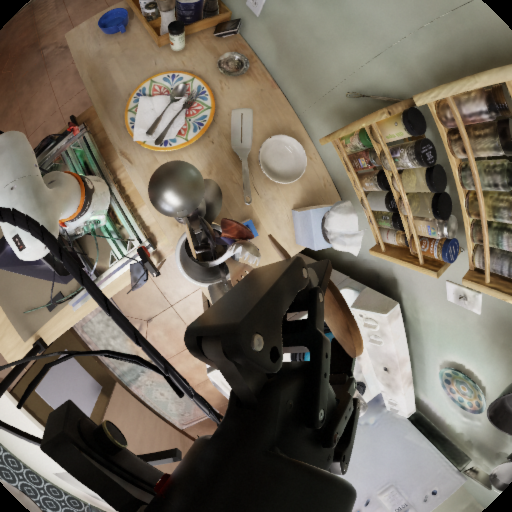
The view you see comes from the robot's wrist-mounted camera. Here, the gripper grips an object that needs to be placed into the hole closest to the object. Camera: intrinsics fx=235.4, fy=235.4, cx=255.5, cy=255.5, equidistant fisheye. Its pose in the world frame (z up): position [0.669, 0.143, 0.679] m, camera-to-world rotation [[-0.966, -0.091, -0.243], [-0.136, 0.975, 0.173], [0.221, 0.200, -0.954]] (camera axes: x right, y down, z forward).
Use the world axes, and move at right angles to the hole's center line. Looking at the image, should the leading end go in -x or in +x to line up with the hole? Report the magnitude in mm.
Hard to tell from this view: probably between 7.0 mm -x and 6.0 mm +x. I'd look again from closer, or from another side.
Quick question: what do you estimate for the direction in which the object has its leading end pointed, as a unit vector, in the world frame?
[-0.12, -0.06, -0.99]
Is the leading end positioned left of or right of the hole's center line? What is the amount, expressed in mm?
Hard to tell from this view: probably between 9.0 mm left and 3.0 mm right. A closer look or another angle would help.
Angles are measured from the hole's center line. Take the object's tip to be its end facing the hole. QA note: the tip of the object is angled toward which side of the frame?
Right
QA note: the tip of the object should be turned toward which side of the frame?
Left
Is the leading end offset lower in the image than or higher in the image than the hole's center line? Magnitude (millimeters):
Hard to tell from this view: somewhere between 7.0 mm higher and 5.0 mm lower. A closer look or another angle would help.
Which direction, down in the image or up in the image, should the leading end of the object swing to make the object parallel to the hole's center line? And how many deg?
2 deg down
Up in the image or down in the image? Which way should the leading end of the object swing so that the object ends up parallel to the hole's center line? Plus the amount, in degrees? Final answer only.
2 deg down
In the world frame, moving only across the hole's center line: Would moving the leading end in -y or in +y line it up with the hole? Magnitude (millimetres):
Can't tell exactly from this view: probably between 0.0 mm and 12.0 mm +y. A closer look or another angle would help.
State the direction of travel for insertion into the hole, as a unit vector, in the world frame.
[0.00, 0.00, -1.00]
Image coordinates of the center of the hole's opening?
(248, 229)
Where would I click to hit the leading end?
(271, 240)
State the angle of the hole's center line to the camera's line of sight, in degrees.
12
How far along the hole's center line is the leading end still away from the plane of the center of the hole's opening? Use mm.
Unclear when looking along the axis: roughly 188 to 255 mm. A side view would help.
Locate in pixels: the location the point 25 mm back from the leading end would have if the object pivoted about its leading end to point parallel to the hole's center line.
(275, 242)
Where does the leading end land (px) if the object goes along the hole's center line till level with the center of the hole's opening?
(248, 229)
